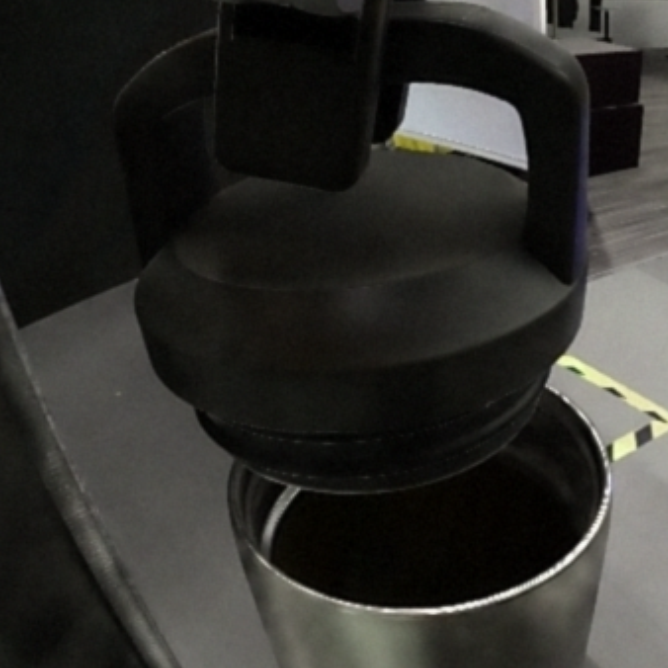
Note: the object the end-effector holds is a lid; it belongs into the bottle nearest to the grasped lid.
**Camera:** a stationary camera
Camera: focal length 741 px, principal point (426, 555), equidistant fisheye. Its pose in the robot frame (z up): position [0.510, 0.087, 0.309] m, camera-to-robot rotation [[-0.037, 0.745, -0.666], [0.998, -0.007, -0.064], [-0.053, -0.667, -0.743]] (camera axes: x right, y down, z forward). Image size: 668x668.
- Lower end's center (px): (372, 384)
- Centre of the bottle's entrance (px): (418, 461)
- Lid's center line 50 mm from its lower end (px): (345, 126)
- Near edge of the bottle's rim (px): (438, 607)
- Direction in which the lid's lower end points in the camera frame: [0.04, 0.65, 0.76]
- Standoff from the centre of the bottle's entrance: 12.5 mm
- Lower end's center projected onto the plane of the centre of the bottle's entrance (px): (378, 435)
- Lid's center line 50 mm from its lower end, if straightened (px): (342, 124)

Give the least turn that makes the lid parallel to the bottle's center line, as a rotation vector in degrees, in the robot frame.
[1, -1, 0]

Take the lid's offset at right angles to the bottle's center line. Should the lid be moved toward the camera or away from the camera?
toward the camera

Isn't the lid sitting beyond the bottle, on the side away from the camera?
Yes

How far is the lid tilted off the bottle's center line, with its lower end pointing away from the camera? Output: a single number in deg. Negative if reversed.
1

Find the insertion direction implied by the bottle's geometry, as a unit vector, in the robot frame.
[0.00, 0.00, -1.00]
